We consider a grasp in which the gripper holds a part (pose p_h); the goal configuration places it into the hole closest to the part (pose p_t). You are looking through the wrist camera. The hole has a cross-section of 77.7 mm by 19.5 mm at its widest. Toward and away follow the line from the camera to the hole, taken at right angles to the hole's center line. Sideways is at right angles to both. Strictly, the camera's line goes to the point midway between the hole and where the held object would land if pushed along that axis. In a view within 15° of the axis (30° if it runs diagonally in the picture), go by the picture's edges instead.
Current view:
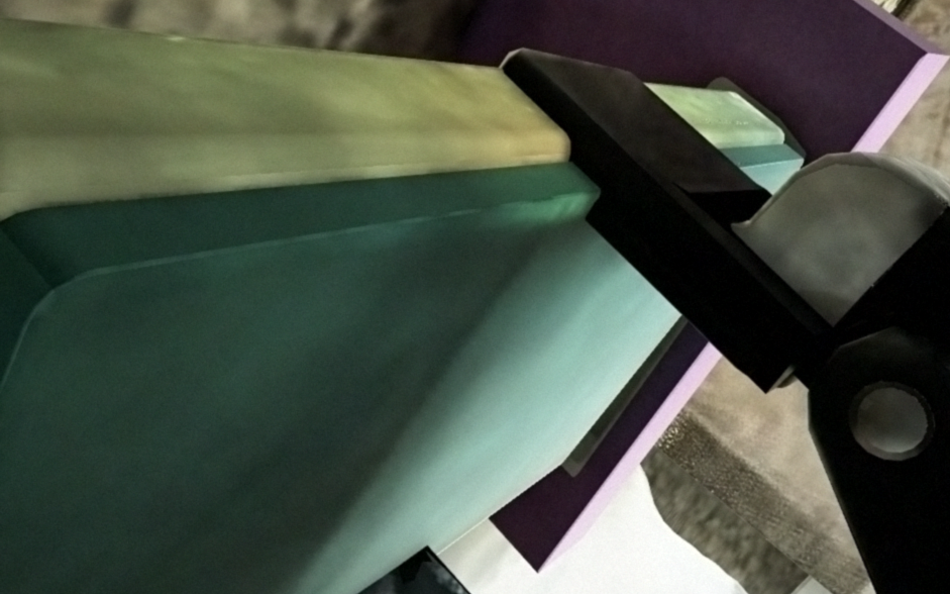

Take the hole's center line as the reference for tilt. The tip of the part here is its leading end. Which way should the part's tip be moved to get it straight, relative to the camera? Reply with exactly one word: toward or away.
toward

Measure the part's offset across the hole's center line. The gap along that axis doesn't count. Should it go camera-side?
No.

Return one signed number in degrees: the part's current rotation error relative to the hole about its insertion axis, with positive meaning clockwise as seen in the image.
2

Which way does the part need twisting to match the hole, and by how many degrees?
Counterclockwise, 2°
